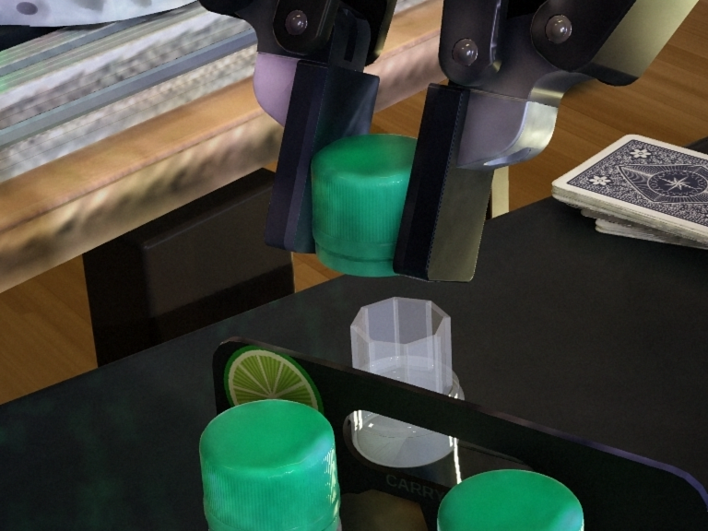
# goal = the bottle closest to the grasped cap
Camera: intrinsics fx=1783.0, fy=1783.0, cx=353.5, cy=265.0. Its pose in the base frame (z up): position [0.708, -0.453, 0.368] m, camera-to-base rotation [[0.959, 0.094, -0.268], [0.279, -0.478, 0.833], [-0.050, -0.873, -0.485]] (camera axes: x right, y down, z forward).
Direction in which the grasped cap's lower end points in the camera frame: [0.04, 0.90, 0.43]
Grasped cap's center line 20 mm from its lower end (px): [375, 157]
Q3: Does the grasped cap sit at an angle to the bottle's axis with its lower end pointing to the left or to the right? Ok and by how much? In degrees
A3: Left, 1 degree
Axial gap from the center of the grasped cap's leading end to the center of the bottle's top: 20.9 mm
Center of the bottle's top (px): [400, 321]
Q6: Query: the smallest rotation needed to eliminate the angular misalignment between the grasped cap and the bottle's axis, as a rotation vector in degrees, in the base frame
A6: [4, 0, 0]
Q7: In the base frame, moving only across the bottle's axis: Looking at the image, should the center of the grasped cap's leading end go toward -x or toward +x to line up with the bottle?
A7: +x
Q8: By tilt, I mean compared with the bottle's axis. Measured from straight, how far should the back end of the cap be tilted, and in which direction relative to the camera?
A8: 4°, toward the camera
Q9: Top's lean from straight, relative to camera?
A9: 4° away from the camera.
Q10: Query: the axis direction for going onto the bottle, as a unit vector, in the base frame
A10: [0.00, 0.00, -1.00]
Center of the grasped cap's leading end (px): [378, 250]
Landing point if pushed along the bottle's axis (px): [383, 339]
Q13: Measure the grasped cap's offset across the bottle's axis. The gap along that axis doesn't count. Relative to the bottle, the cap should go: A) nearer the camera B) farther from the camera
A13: B
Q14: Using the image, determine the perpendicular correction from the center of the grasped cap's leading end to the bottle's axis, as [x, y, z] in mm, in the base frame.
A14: [1.8, 7.5, 0.0]
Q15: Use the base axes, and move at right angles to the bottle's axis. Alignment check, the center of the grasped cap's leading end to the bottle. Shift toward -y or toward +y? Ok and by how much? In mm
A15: +y, 7.5 mm
